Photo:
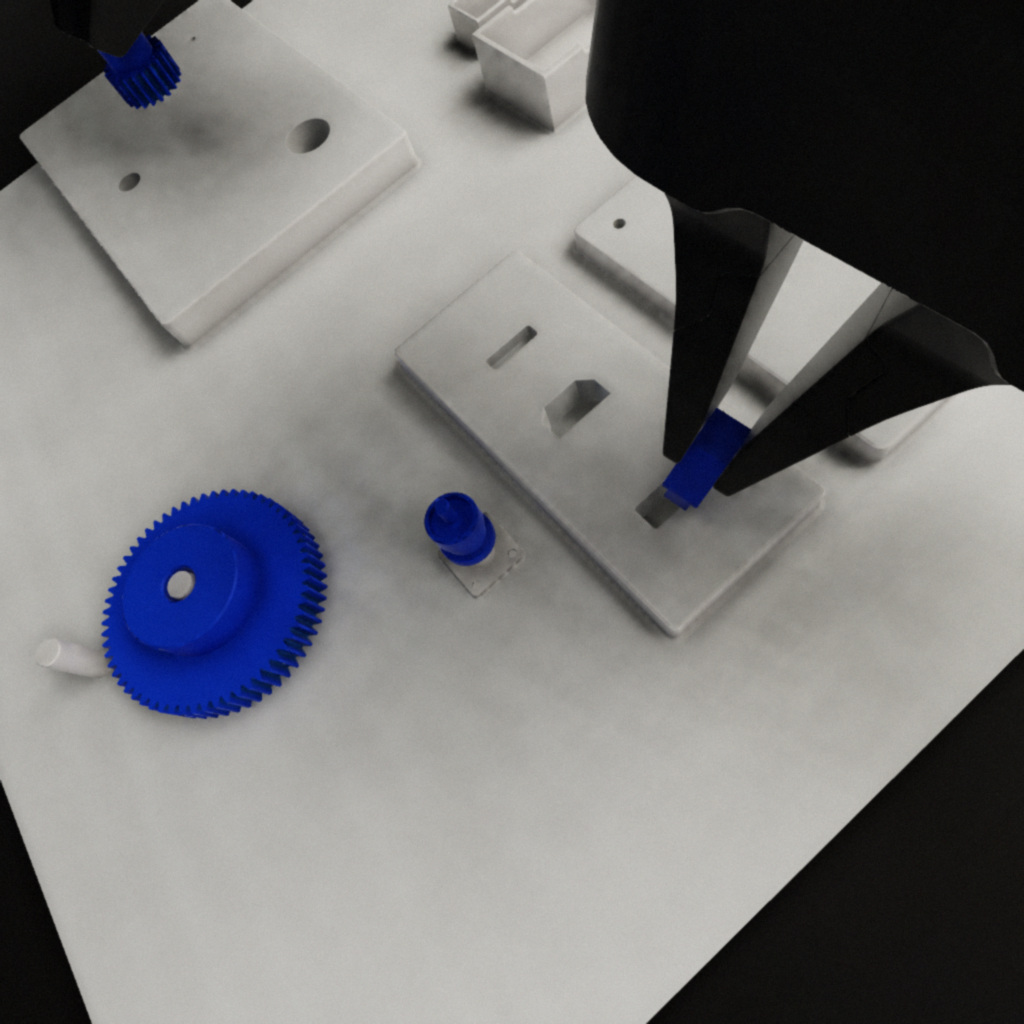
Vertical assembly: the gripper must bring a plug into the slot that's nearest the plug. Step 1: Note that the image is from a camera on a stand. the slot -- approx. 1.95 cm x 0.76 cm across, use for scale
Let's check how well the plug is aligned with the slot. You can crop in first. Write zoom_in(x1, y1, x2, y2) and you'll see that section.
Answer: zoom_in(590, 350, 830, 590)
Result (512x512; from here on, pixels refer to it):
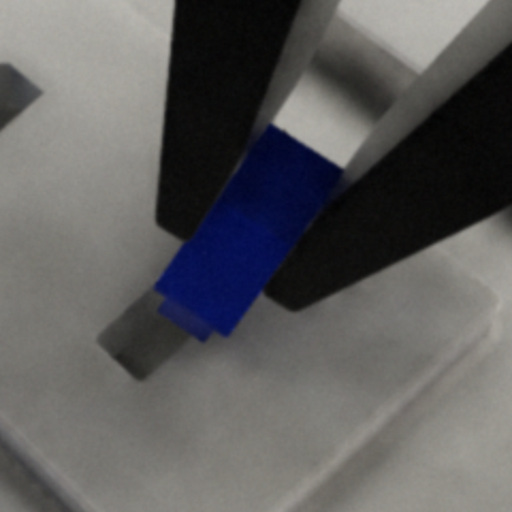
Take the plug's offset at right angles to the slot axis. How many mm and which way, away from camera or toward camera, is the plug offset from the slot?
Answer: 4.2 mm away from the camera.
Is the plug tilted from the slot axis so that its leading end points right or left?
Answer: left
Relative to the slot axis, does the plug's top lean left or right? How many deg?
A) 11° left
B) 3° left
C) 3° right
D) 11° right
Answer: D
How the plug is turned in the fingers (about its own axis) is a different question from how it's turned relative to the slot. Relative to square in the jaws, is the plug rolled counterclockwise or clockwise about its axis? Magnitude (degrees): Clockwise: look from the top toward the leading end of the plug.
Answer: 1° clockwise
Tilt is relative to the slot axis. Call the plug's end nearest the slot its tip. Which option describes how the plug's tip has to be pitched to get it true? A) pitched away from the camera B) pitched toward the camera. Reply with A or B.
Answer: B
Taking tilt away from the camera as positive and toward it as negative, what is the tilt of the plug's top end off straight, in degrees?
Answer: -7°
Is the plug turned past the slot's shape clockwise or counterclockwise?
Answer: counterclockwise
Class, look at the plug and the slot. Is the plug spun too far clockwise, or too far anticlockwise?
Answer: anticlockwise
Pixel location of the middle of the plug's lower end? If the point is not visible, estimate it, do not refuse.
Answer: (224, 265)
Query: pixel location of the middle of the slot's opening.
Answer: (177, 304)
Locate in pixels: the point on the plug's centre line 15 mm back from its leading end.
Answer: (255, 221)
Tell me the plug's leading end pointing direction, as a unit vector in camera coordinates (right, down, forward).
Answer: [0.05, 0.25, 0.97]
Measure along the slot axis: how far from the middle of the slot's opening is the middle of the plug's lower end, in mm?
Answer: 1.6 mm
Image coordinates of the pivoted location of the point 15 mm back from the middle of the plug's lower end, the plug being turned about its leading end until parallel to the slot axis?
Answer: (227, 204)
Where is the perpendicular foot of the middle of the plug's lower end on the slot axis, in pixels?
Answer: (177, 299)
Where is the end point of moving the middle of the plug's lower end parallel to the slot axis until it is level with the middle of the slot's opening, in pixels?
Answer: (224, 271)
